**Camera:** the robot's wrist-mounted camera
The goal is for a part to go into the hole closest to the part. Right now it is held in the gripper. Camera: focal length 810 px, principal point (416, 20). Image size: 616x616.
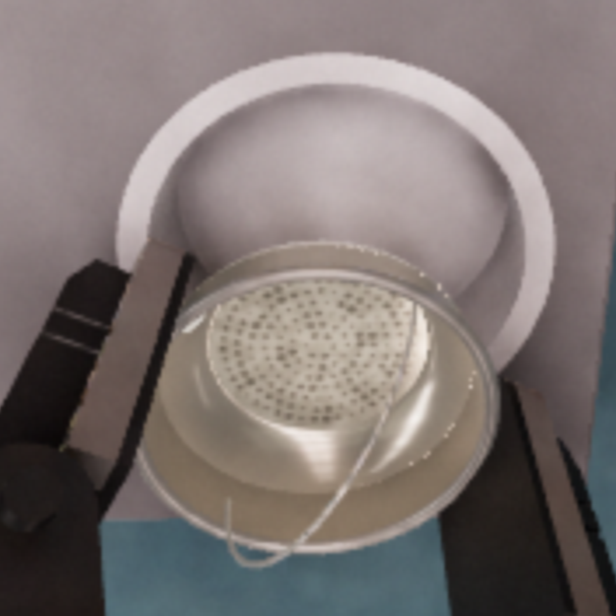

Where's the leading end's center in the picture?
(319, 345)

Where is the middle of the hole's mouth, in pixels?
(338, 259)

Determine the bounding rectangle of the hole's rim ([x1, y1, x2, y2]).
[146, 83, 525, 412]

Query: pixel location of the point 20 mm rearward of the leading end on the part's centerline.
(315, 453)

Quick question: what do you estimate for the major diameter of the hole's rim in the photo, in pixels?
378

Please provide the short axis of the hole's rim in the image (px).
328

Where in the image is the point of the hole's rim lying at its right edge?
(523, 275)

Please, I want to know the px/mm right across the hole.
6.6

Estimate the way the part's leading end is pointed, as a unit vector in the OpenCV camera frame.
[-0.08, -0.35, 0.93]

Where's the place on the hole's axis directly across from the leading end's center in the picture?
(337, 264)

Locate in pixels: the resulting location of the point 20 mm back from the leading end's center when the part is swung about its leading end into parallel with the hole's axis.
(307, 447)

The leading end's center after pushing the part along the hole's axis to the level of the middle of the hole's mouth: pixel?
(320, 338)

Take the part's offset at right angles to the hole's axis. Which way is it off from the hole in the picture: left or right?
Left

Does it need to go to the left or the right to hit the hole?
right

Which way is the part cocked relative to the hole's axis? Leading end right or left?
Left

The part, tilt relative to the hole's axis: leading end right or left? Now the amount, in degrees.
3° left

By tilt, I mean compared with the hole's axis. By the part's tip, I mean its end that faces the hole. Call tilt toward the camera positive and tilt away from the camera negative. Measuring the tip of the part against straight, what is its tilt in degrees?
+3°

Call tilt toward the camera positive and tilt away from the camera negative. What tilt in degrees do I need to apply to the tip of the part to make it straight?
-3°

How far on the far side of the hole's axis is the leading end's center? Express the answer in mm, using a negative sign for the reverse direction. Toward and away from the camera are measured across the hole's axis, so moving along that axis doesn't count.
14.7

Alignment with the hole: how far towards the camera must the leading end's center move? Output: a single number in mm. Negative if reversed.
14.7
